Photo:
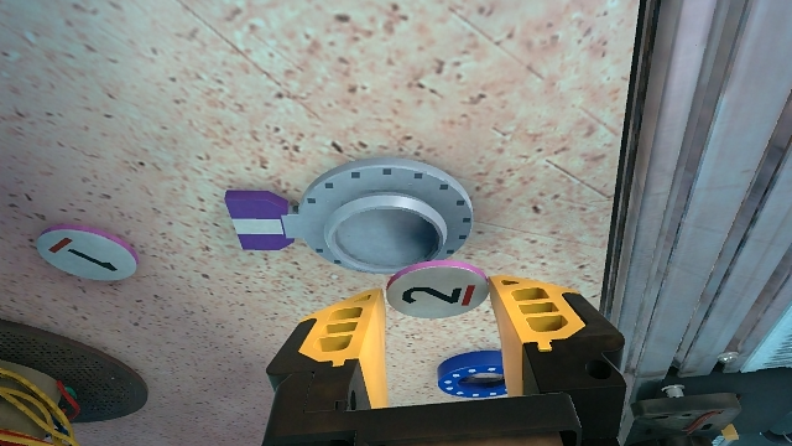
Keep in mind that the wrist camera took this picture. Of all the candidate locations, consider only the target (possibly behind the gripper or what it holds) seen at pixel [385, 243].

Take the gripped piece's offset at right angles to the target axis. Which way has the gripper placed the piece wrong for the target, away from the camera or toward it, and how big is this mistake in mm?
Away from the camera, 8.3 mm.
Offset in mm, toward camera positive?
-8.3 mm
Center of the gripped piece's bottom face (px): [436, 287]
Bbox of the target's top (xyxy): [326, 205, 444, 274]
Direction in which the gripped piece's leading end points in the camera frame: [-0.03, -0.79, 0.62]
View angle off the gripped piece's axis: 60 deg
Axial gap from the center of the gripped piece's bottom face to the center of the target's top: 16.5 mm
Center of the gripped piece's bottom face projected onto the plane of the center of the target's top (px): [434, 253]
